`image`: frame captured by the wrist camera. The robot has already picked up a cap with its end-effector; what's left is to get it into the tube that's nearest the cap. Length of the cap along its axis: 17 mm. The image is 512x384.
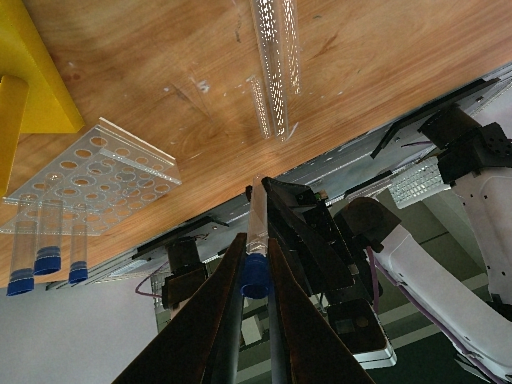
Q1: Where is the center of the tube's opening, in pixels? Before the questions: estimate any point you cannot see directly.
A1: (256, 249)
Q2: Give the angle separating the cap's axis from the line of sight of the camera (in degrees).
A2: 53.2°
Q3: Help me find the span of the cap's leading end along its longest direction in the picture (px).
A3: 21 px
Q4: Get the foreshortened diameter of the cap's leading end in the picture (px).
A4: 14 px
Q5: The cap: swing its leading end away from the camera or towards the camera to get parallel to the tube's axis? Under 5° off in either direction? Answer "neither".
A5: neither
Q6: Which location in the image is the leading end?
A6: (256, 258)
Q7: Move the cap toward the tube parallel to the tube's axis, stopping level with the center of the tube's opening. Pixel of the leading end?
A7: (256, 252)
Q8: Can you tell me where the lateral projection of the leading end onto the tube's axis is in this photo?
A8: (256, 256)
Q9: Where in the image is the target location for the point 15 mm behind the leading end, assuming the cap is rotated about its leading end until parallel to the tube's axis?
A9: (255, 288)
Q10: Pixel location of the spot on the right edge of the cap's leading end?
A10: (267, 259)
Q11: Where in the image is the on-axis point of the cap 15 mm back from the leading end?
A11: (255, 287)
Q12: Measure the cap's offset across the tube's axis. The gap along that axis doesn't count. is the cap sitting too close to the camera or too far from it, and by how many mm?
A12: too far from the camera, 2.1 mm
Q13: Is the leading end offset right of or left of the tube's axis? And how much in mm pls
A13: right, 0.1 mm
